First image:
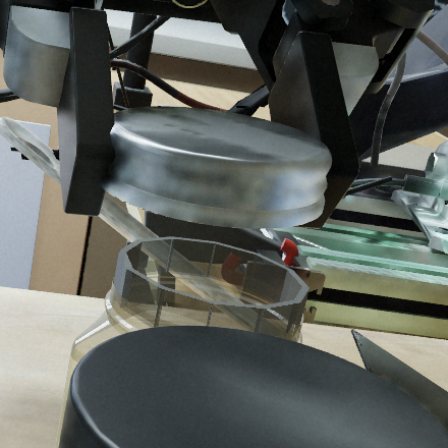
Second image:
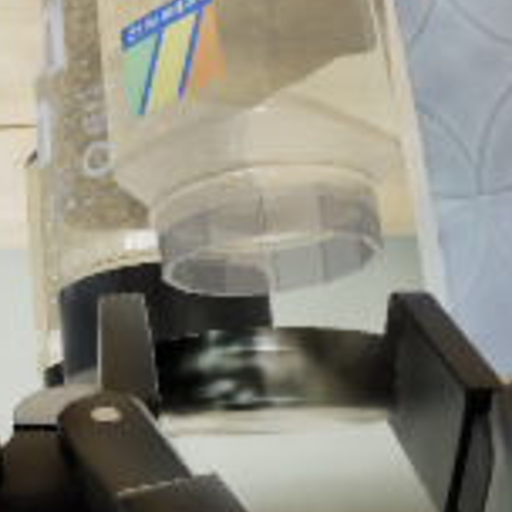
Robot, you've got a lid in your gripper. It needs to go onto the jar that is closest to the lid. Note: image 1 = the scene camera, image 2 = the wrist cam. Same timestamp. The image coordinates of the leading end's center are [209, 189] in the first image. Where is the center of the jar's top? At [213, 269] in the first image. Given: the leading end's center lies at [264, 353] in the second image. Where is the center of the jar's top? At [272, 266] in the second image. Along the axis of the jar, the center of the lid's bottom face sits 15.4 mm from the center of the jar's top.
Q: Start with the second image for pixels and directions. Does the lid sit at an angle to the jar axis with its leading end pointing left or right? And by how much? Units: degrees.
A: 3 degrees right
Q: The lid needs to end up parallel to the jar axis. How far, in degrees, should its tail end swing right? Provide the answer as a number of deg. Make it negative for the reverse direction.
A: 3
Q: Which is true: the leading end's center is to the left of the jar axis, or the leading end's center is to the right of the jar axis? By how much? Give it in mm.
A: 3 mm left
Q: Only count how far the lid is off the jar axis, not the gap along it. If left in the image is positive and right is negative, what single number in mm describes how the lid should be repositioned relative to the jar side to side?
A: -3 mm
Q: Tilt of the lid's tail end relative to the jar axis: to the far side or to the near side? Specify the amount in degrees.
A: 1 degree to the far side
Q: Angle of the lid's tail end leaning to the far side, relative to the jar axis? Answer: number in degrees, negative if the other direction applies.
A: 1
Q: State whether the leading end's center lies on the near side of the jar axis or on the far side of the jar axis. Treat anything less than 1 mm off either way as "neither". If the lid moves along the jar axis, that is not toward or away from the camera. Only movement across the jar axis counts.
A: near side
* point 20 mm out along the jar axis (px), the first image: [234, 171]
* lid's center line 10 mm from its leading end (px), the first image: [217, 139]
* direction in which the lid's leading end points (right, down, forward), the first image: [-0.12, 0.92, 0.38]
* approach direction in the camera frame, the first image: [-0.17, 0.93, 0.34]
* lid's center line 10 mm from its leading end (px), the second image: [267, 413]
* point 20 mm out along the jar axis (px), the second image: [285, 381]
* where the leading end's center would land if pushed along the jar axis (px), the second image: [254, 263]
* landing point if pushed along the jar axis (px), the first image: [193, 263]
